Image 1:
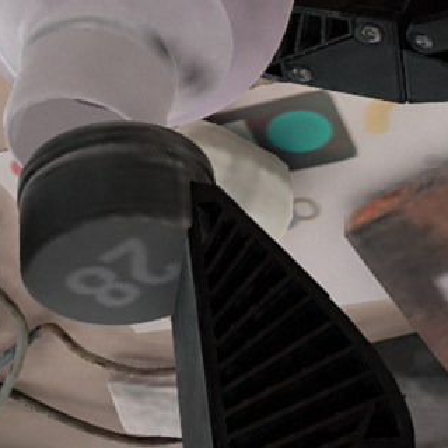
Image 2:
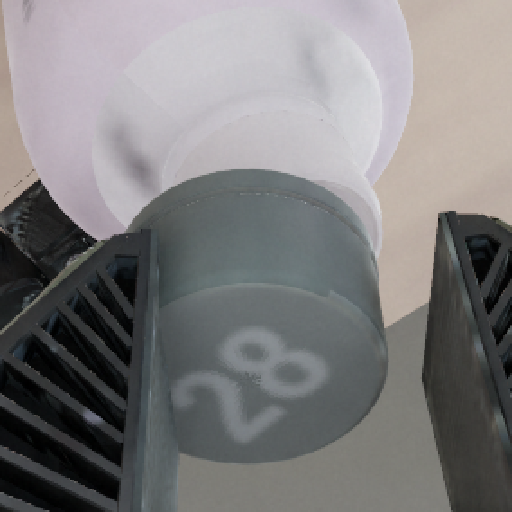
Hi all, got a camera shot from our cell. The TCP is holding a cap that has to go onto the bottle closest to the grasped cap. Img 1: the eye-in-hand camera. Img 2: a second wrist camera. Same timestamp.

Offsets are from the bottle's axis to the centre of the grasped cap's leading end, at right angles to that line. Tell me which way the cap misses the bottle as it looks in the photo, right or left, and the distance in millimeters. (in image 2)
Left, 5.8 millimeters

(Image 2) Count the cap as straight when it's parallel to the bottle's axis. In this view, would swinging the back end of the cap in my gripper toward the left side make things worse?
Yes

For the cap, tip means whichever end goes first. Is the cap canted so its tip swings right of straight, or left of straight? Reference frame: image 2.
Right

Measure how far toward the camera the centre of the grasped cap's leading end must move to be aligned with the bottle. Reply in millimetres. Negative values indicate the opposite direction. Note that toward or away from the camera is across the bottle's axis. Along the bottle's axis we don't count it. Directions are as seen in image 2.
-4.5

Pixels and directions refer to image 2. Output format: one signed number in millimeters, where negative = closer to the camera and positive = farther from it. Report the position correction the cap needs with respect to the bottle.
4.5

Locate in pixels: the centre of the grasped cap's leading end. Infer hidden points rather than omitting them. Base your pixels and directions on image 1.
(116, 185)

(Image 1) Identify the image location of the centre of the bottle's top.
(79, 147)

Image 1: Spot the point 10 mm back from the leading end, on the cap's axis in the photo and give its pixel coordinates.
(119, 237)

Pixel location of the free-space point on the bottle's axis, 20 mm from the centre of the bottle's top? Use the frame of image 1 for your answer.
(51, 250)

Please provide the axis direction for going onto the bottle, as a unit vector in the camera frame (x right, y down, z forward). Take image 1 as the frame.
[0.15, -0.77, 0.62]

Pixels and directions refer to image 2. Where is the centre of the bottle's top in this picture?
(292, 255)

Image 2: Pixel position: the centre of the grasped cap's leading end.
(245, 269)

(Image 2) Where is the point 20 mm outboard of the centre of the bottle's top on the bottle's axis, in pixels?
(344, 373)

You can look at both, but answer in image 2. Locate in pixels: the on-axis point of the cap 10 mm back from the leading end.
(248, 331)

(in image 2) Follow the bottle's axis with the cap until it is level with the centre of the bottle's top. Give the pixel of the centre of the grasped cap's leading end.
(237, 248)

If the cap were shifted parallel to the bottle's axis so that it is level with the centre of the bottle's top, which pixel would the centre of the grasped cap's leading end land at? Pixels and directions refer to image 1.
(121, 166)

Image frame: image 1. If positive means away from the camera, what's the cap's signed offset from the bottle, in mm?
+2.0 mm
